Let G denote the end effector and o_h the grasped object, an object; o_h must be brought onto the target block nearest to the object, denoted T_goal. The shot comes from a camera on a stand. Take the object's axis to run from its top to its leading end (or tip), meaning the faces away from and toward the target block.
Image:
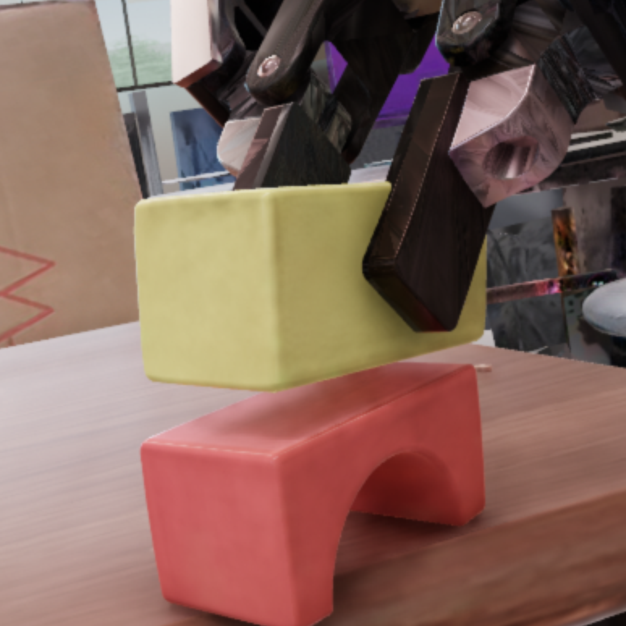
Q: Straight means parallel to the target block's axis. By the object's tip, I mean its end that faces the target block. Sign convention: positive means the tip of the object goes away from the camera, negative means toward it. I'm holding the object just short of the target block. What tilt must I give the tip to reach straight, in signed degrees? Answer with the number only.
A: 3
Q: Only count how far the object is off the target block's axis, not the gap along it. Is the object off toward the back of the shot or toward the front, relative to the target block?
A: Toward the back
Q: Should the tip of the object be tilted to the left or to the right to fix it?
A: The tip should be tilted to the right.
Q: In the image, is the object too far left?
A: No
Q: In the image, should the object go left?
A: Yes
